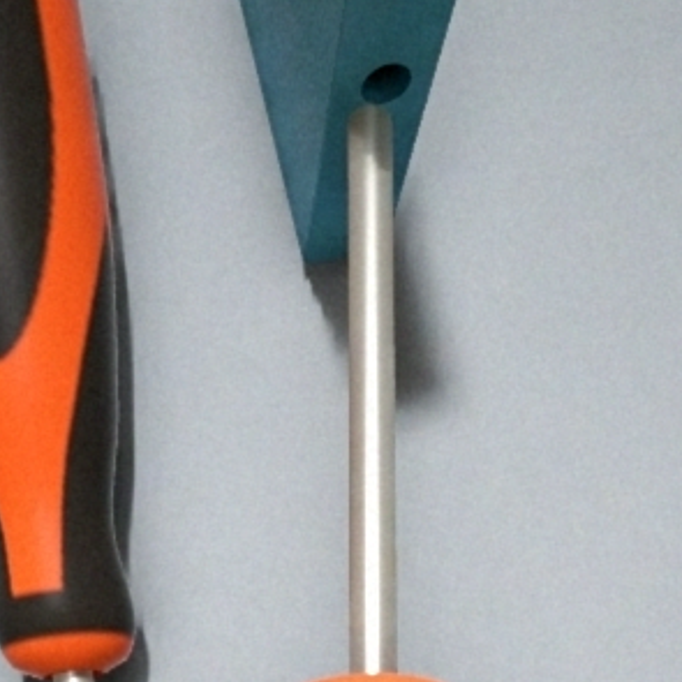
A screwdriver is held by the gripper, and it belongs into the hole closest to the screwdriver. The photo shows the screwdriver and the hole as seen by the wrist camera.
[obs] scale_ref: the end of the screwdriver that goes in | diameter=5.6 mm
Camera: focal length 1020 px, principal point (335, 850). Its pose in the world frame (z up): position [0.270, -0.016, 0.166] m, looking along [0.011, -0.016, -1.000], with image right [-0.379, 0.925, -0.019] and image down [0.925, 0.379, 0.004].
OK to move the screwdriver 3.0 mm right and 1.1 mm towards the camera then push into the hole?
No. Tilt the screwdriver's back end 11° right and 11° away from the camera, pivoting on its leading end. Then make that move, and push it straight in.
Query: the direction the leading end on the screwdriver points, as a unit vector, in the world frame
[-0.91, -0.38, -0.15]
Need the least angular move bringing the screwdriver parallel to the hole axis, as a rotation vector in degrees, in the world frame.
[-5, 7, 13]
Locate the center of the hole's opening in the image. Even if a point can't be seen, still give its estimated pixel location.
(386, 84)
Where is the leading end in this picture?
(370, 121)
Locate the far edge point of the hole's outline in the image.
(389, 101)
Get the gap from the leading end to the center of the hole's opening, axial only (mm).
2.9 mm
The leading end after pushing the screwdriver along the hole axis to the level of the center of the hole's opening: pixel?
(364, 99)
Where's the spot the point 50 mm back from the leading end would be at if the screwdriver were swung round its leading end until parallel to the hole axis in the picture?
(462, 502)
